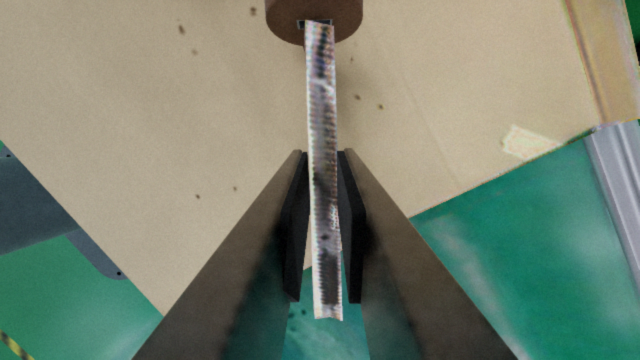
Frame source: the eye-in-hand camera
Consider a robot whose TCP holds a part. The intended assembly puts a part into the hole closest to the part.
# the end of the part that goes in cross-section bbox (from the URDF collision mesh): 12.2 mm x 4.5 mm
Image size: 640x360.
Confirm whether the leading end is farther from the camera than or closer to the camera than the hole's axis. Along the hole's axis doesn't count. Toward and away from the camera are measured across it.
Closer
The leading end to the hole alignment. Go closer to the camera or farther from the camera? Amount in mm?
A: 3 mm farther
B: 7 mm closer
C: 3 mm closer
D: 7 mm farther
D
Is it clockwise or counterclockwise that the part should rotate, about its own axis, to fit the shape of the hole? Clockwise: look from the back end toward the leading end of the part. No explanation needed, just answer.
Counterclockwise
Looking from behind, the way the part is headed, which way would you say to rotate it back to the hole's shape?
Counterclockwise.
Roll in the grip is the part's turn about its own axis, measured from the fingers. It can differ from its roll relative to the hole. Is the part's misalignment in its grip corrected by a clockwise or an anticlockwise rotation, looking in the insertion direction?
Anticlockwise
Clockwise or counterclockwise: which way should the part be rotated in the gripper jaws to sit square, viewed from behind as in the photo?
Counterclockwise
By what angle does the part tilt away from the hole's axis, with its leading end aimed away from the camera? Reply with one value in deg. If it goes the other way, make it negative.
1
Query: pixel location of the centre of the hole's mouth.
(314, 24)
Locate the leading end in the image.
(318, 24)
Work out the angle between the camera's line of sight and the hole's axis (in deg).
62°
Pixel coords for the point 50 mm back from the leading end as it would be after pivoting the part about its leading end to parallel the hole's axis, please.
(322, 145)
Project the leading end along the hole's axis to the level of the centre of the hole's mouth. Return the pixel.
(318, 14)
